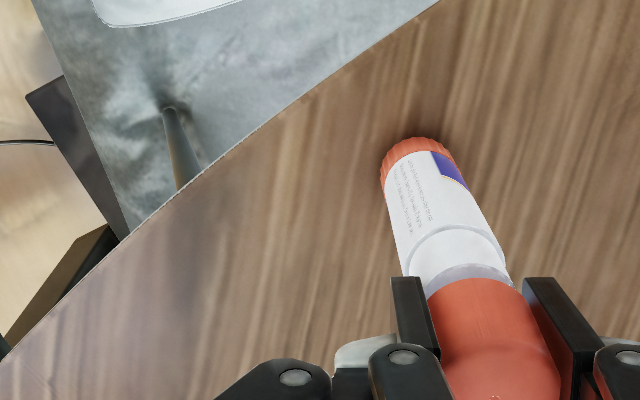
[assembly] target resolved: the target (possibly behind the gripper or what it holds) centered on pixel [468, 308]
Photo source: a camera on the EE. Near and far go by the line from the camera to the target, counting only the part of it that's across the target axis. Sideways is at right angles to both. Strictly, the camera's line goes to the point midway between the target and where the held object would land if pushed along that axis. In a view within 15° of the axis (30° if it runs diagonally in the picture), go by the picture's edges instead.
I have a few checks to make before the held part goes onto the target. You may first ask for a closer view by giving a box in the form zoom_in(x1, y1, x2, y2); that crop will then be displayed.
zoom_in(390, 190, 600, 400)
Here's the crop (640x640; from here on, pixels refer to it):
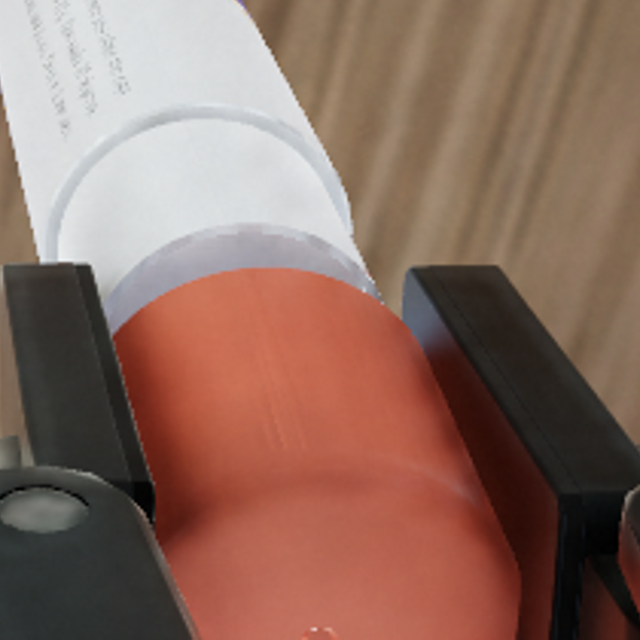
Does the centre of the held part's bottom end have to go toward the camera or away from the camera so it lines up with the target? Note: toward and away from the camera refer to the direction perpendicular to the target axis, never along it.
Toward
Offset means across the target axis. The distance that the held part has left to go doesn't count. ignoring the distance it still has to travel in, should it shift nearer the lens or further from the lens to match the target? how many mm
nearer the lens, 3 mm
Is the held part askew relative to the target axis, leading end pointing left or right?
Right
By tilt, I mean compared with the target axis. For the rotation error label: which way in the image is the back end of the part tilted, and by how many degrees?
Left, 2°
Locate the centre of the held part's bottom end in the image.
[256, 425]
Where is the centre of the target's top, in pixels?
[239, 360]
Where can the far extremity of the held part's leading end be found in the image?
[310, 568]
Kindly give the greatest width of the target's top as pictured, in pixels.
307 px
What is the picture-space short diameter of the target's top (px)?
263 px
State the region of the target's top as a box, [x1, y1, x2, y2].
[85, 223, 392, 490]
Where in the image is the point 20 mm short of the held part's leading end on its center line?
[304, 588]
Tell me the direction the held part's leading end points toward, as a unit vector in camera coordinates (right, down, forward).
[0.04, -0.36, 0.93]
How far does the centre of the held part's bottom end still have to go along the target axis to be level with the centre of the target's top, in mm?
5 mm
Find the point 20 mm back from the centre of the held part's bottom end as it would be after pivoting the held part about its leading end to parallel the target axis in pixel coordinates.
[316, 586]
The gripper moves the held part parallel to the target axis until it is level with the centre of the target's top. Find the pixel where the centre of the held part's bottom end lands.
[243, 393]
